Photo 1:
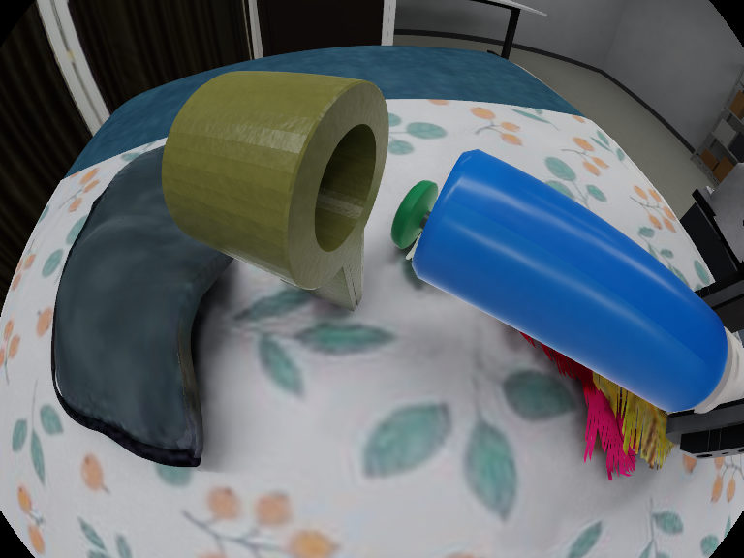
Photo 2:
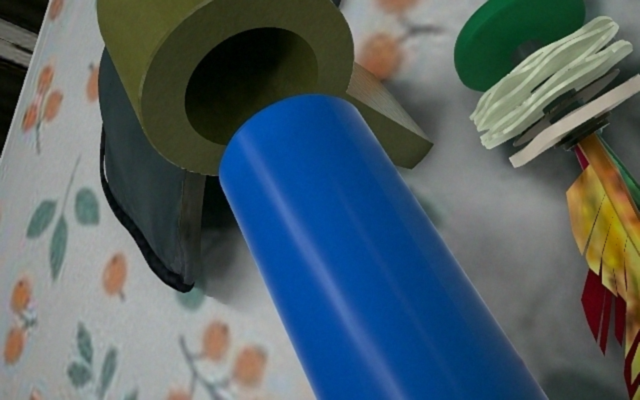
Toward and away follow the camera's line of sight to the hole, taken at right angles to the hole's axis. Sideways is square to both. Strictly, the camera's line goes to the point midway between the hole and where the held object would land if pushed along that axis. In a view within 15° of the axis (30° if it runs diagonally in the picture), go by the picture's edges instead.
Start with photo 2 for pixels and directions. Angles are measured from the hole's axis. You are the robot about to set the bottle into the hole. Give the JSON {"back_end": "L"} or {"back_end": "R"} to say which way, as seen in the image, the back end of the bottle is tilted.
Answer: {"back_end": "L"}
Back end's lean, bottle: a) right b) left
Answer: b
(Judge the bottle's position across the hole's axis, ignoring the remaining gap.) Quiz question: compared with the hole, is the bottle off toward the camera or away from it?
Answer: Toward it
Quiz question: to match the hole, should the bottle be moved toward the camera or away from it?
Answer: Away from it
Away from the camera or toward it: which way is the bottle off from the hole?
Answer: toward
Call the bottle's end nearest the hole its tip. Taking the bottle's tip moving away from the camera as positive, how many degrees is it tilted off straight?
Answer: -5°
